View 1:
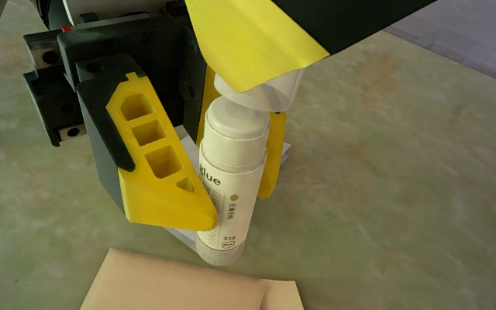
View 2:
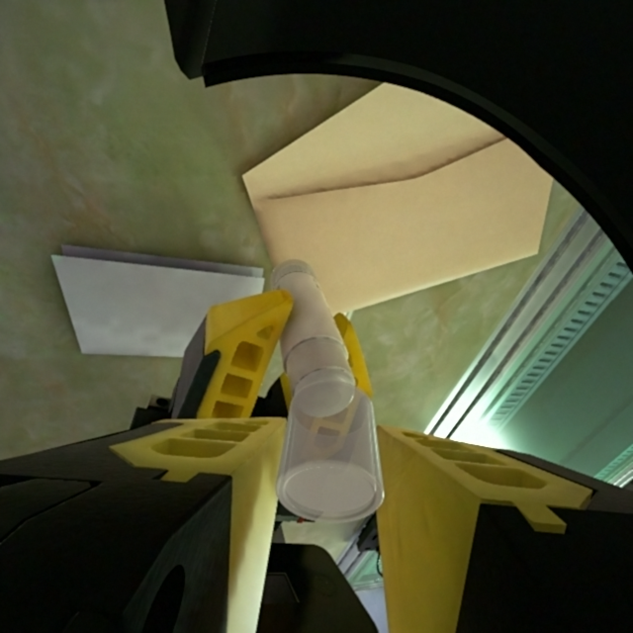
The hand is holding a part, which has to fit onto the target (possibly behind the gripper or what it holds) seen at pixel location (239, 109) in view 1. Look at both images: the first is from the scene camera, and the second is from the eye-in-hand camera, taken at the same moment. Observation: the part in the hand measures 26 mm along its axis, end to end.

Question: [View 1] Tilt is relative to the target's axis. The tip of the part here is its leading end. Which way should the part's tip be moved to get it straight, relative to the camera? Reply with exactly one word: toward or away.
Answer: away

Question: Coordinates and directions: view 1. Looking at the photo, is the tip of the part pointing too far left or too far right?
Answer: It's pointing too far left.

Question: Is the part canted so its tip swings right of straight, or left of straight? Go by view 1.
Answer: Left

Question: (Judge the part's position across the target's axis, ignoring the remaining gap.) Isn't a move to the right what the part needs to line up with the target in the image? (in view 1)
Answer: No

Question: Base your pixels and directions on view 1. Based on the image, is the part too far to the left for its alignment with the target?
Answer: No
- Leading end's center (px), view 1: (253, 92)
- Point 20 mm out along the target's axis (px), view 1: (247, 55)
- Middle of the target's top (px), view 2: (327, 399)
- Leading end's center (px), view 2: (331, 410)
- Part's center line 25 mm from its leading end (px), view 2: (329, 490)
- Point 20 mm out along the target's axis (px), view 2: (343, 452)
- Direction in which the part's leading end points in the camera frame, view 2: [0.06, -0.52, 0.85]
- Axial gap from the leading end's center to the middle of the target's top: 8 mm
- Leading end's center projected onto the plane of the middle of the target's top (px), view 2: (325, 391)
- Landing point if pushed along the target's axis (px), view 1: (250, 112)

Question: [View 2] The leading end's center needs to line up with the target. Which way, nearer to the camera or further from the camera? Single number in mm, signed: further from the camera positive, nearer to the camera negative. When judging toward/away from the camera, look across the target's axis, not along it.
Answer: 4

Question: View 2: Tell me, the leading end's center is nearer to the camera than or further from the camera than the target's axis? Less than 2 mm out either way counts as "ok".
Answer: Nearer
